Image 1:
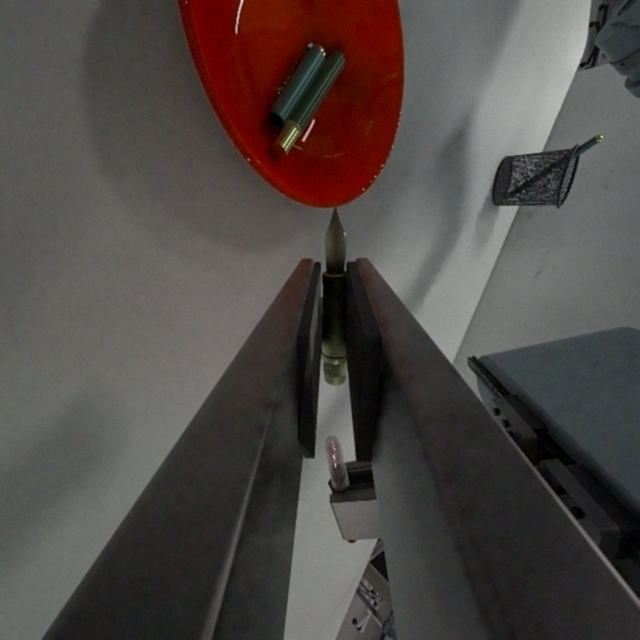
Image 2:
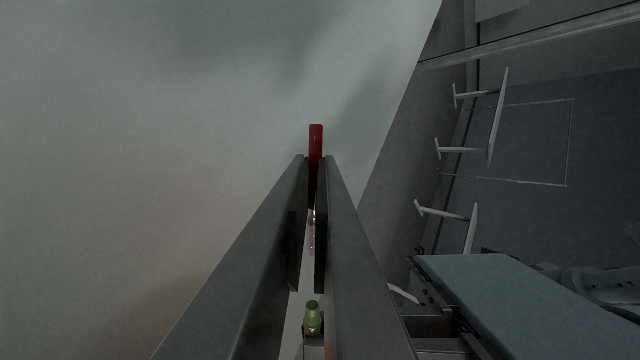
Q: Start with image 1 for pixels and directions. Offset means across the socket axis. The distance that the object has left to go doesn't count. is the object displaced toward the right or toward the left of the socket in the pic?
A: toward the left

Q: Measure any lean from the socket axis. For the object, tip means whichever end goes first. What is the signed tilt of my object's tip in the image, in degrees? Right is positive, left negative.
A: -9°
